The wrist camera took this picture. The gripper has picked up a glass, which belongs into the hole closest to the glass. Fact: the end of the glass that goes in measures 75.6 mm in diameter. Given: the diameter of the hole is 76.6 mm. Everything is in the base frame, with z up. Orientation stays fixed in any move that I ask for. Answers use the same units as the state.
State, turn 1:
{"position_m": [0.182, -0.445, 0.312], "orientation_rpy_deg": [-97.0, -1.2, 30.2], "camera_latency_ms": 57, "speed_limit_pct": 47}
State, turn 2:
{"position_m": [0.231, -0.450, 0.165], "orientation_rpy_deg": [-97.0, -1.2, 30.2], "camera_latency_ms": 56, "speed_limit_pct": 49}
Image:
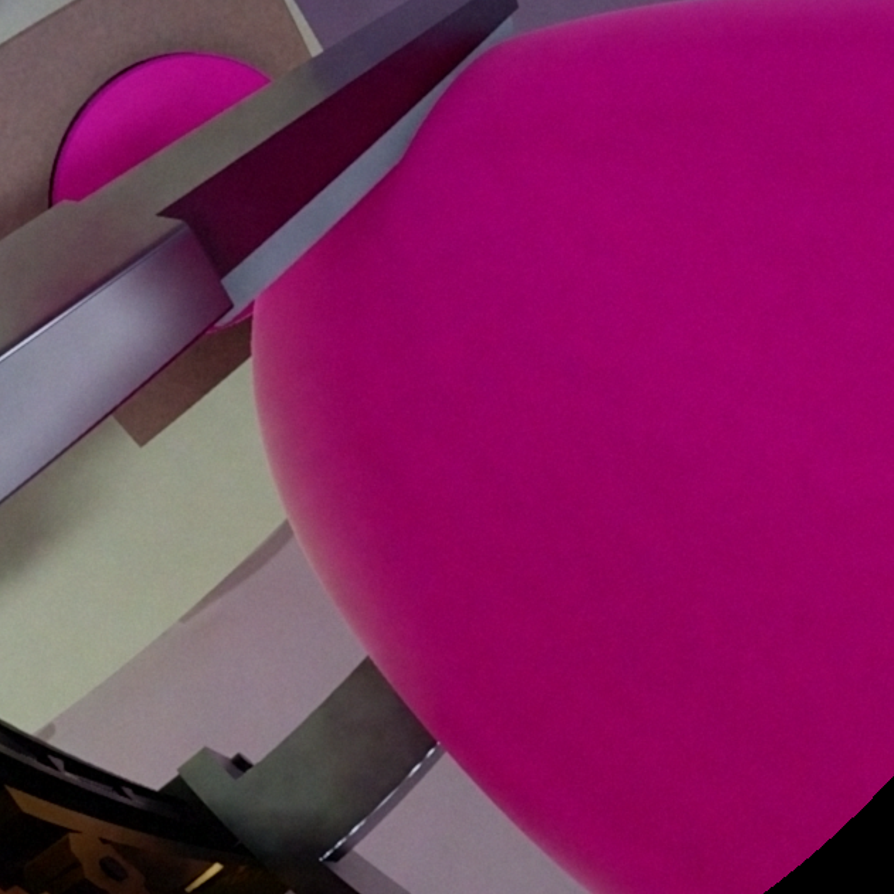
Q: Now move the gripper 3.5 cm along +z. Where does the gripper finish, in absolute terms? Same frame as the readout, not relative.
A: [0.231, -0.450, 0.200]
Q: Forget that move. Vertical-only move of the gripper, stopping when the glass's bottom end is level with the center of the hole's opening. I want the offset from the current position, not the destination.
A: [0.000, 0.000, -0.003]
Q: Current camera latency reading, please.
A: 56 ms
